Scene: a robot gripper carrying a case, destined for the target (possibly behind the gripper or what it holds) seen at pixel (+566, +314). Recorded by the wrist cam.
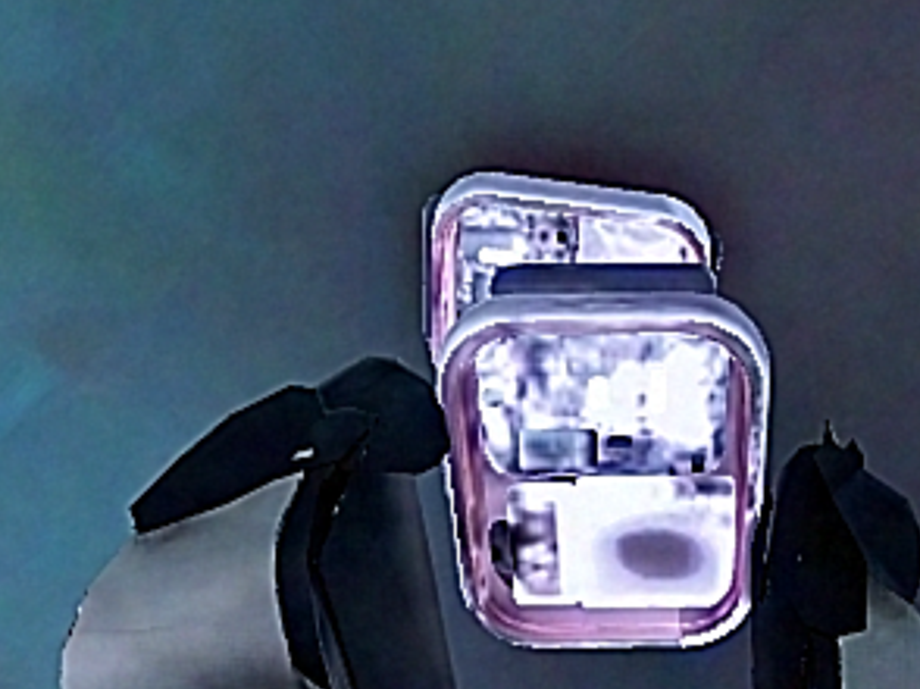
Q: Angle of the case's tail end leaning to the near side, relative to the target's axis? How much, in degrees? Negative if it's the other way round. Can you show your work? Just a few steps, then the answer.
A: If it were straight, the case would be seen about 32° from end-on
It's seen about 27° from end-on
Its tail end leans 32 - 27 = 5° to the near side, so its leading end points to the far side
=> 5

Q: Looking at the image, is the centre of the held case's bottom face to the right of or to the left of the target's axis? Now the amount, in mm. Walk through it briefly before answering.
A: Leading end at (609, 451), target at (566, 314)
Gap along the axis ≈ 48.1 mm
Pushed straight on, it lands at (614, 294)
Its miss has a component of 46.3 px right
Scale that way ≈ 6.09 px/mm
Offset = 46.3 / 6.09 = 7.6 mm
=> 7.6 mm right

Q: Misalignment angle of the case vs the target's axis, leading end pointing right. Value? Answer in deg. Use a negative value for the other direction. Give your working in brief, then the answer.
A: Leading end at (609, 451)
10 mm back along its center line: (606, 489)
If it were straight, that would be at (607, 495)
The difference has a component of 1.1 px left
At about 8.28 px/mm, that's 1.1 / 8.28 = 0.1 mm
Its tail end leans asin(0.1 / 10) = 1° that way, so its leading end points right
=> 1

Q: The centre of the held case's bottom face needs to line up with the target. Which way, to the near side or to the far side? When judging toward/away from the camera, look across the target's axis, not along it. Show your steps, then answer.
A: Leading end at (609, 451), target at (566, 314)
Gap along the axis ≈ 48.1 mm
Pushed straight on, it lands at (614, 294)
Its miss has a component of 24.7 px to the near side
Scale that way ≈ 5.66 px/mm
Offset = 24.7 / 5.66 = 4.4 mm
=> Far side

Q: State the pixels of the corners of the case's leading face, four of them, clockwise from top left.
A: (458, 261), (746, 259), (732, 606), (495, 609)

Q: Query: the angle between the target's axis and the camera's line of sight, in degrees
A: 25

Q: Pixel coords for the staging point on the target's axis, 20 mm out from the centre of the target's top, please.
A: (560, 371)
